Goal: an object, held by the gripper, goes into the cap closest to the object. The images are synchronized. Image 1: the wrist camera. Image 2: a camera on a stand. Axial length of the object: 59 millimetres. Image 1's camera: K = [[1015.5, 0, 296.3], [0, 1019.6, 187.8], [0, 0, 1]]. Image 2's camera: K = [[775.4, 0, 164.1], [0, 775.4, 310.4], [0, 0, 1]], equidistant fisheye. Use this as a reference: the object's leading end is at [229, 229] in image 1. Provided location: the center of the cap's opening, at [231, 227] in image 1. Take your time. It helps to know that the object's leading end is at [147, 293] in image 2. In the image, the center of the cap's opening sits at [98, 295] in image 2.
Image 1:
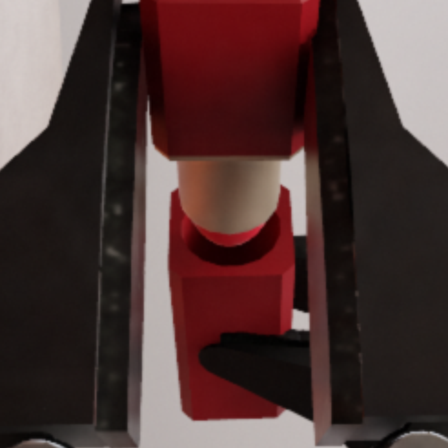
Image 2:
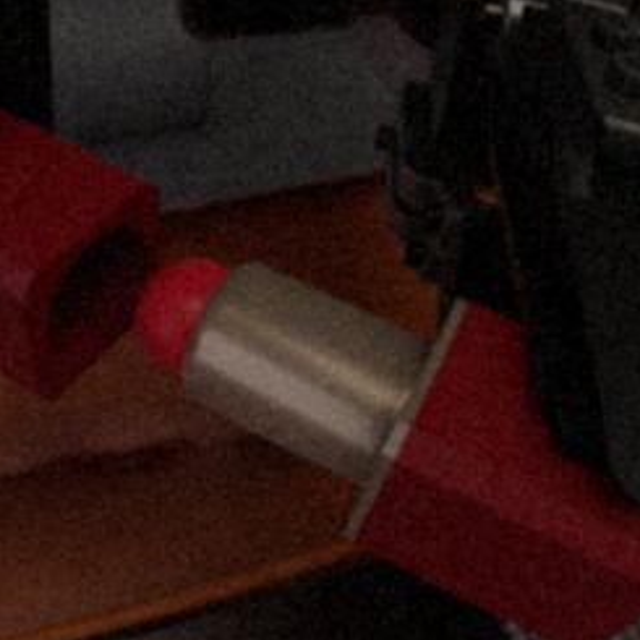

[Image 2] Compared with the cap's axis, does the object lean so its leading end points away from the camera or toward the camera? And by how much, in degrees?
Toward, 2°
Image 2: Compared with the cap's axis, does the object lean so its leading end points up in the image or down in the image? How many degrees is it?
Down, 5°
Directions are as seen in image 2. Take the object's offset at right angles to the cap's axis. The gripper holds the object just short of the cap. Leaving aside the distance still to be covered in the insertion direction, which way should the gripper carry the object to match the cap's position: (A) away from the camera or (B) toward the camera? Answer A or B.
B
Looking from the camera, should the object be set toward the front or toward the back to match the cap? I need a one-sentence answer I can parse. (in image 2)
It should be set toward the front.
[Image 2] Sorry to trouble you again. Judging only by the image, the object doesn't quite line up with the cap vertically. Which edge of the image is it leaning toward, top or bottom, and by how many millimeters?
Top, 2.8 mm
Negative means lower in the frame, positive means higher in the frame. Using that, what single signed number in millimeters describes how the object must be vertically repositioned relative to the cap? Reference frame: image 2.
-2.8 mm
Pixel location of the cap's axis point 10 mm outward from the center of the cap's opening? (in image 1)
[230, 186]
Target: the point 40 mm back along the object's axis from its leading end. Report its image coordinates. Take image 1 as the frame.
[229, 50]
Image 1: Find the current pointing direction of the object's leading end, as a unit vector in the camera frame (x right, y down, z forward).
[-0.05, 0.62, 0.79]
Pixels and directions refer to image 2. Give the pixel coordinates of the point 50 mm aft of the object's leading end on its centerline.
[585, 508]
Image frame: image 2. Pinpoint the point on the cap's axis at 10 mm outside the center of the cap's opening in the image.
[174, 342]
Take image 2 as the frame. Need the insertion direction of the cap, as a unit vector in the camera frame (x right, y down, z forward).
[-0.79, -0.48, 0.39]
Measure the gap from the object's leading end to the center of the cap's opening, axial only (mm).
3.7 mm
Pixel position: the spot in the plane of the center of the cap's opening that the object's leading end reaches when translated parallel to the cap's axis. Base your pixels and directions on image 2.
[120, 277]
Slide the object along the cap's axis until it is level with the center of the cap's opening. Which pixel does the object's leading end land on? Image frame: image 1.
[229, 243]
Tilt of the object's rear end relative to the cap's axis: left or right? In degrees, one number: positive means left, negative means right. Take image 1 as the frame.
-1
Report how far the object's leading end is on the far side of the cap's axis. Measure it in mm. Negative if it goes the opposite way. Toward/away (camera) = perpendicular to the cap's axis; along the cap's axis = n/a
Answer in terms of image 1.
-3.6
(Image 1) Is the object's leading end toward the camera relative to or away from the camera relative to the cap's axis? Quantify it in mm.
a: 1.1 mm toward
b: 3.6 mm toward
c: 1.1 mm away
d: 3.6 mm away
b
